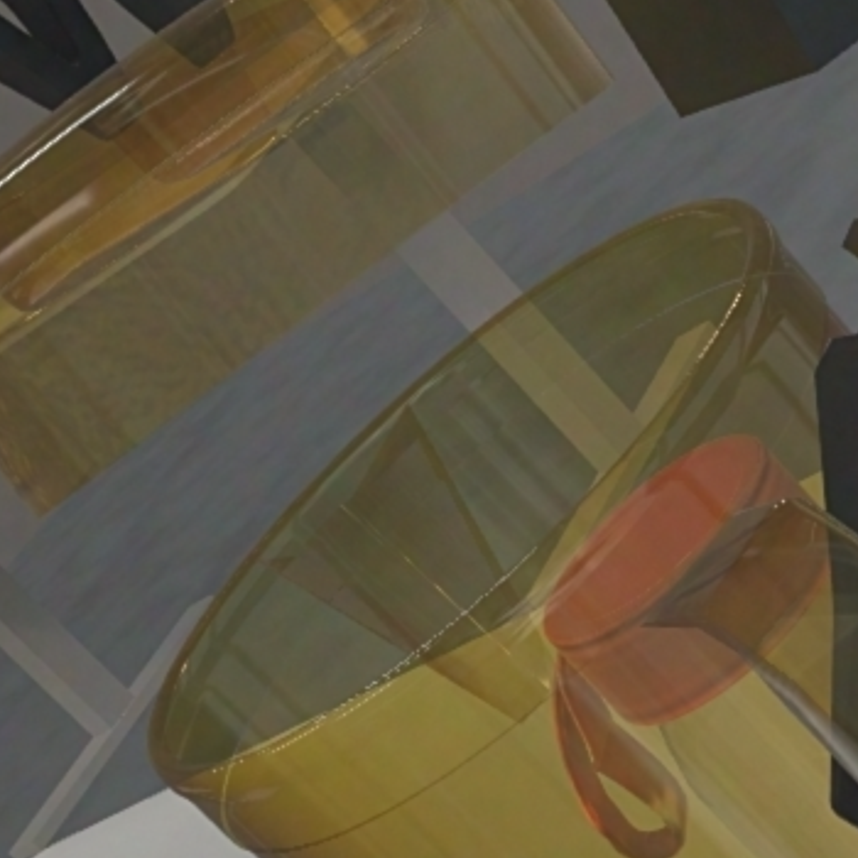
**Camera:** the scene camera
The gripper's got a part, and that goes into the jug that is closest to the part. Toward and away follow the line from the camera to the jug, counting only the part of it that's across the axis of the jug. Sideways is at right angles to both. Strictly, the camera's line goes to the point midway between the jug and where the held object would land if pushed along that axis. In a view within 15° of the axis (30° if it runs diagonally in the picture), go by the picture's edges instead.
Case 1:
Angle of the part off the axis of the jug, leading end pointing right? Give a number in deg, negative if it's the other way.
-5
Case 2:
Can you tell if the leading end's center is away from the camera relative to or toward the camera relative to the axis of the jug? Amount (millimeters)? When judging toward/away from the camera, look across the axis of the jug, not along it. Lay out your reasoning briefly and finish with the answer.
Leading end at (334, 294), jug at (450, 467)
Gap along the axis ≈ 37.0 mm
Pushed straight in, it lands at (465, 435)
Its miss has a component of 14.0 px away from the camera
Scale that way ≈ 1.33 px/mm
Offset = 14.0 / 1.33 = 10.5 mm
Answer: away, 10.5 mm
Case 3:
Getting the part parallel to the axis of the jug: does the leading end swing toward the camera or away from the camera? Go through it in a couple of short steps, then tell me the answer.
If it were straight, the part would be seen about 80° from end-on
It's seen about 90° from end-on
Its rear end leans 90 - 80 = 10° away from the camera, so its leading end points toward the camera
Answer: away
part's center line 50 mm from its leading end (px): (167, 81)
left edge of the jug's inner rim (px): (156, 741)
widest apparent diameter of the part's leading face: 728 px
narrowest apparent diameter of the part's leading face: 4 px
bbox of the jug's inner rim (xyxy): [158, 206, 747, 764]
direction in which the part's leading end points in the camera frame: [0.60, 0.79, 0.09]
